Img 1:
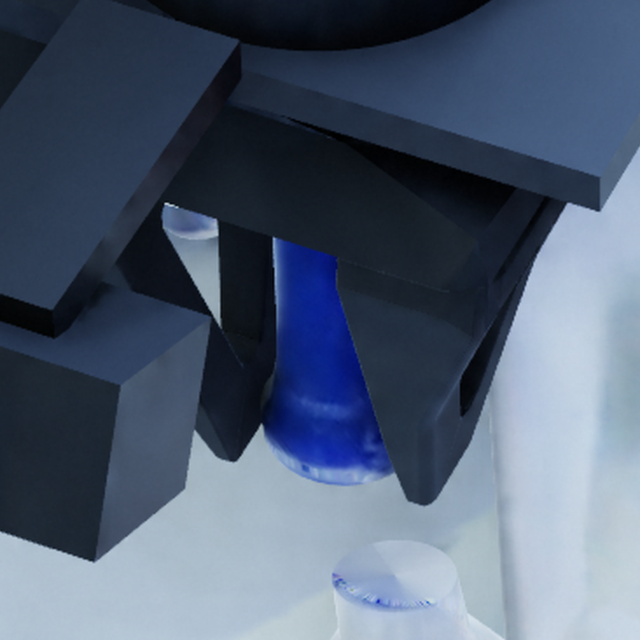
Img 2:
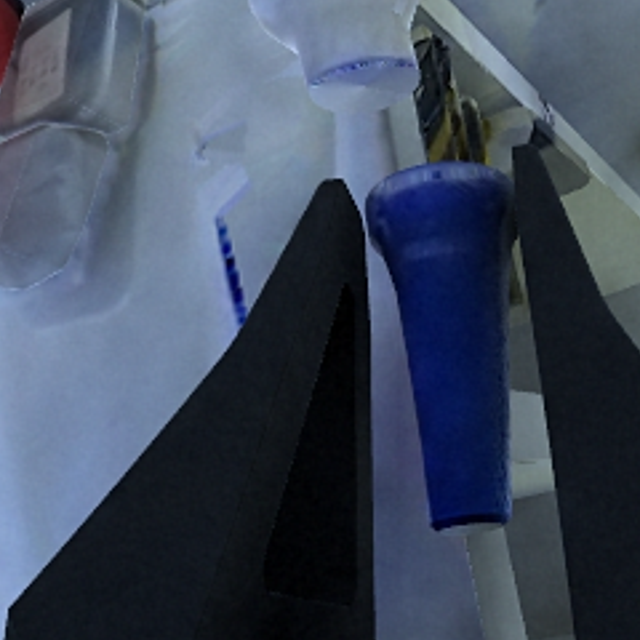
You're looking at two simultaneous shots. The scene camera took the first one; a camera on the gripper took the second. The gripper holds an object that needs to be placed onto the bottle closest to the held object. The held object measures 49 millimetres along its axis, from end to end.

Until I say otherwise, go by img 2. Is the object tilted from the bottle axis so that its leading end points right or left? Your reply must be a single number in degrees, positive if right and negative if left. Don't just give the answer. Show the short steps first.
Leading end at (441, 201)
30 mm back along its center line: (462, 389)
If it were straight, that would be at (480, 396)
The difference has a component of 17.8 px left
At about 7.71 px/mm, that's 17.8 / 7.71 = 2.3 mm
Its tail end leans asin(2.3 / 30) = 4° that way, so its leading end points right
Final answer: 4

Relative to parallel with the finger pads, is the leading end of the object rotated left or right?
left

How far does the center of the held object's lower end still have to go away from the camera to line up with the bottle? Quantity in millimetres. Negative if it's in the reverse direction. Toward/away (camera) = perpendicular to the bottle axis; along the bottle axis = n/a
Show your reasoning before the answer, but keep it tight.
Img 2: leading end at (441, 201), bottle at (364, 86)
Img 1: leading end at (344, 430), bottle at (395, 575)
Let g be the gap along the axis, d the offset away from img 2's camera, and s the offset to the right in img 2
s ≈ 8.6 mm
In img 2 it looks 18.6 mm out along the axis: 0.85 g + 0.53 d - 0.02 s = 18.6
In img 1 it looks -5.3 mm across the axis (right is positive): 0.56 d - 0.83 s = -5.3
Solving: g = 20.0 mm, d = 3.3 mm
Final answer: -3.3

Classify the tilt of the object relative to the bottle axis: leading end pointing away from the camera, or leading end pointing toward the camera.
away
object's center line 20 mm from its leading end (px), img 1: (330, 329)
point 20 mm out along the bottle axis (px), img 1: (385, 459)
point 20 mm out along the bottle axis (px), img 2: (381, 201)
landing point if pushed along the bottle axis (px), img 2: (419, 88)
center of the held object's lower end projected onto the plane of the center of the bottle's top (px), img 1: (354, 546)

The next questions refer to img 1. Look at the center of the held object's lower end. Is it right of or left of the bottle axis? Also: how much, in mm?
5.3 mm left

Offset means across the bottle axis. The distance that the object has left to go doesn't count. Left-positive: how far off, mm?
5.3 mm
